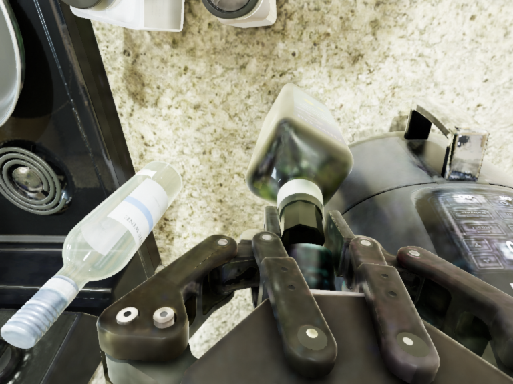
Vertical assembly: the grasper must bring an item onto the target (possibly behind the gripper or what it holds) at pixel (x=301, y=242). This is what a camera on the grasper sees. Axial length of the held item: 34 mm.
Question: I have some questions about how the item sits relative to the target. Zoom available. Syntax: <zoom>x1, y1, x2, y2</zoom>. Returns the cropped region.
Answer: <zoom>260, 190, 360, 290</zoom>
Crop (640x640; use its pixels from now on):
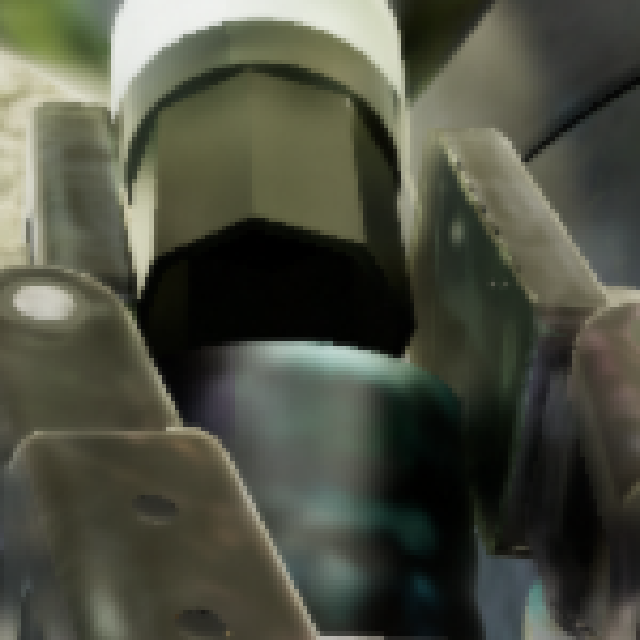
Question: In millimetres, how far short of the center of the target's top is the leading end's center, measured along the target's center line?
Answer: 10.6 mm
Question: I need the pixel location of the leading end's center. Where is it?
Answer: [273, 419]
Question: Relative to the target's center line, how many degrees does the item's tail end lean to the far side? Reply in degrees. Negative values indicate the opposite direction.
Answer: 27
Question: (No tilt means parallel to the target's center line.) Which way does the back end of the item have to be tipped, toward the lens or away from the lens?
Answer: Toward the lens
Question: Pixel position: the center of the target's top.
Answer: [266, 336]
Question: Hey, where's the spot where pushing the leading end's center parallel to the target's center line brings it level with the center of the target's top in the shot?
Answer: [270, 339]
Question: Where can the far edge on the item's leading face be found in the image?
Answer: [276, 486]
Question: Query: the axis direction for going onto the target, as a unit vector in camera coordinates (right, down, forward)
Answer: [0.11, -0.47, 0.87]
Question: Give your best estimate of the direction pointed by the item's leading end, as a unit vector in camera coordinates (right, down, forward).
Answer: [0.05, -0.82, 0.57]
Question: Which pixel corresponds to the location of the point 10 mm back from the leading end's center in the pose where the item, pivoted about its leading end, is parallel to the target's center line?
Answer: [277, 504]
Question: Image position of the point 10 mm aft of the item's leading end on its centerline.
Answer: [278, 537]
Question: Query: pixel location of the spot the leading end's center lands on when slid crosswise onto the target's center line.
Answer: [269, 416]
